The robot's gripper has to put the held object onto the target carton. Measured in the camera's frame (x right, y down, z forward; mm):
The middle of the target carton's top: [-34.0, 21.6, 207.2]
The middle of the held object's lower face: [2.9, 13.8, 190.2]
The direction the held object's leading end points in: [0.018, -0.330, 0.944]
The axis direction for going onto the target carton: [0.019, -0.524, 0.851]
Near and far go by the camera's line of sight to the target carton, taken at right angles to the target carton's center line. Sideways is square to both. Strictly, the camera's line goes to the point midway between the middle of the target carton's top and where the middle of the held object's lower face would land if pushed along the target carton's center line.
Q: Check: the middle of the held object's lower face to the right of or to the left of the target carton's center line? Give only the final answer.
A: Right
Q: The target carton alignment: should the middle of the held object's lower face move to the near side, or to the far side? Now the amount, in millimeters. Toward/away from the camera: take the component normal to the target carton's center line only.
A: Far side, 21 mm
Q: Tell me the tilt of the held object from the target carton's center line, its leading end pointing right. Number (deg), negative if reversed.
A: 2
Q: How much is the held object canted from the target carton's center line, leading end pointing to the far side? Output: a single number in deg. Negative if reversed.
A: 12
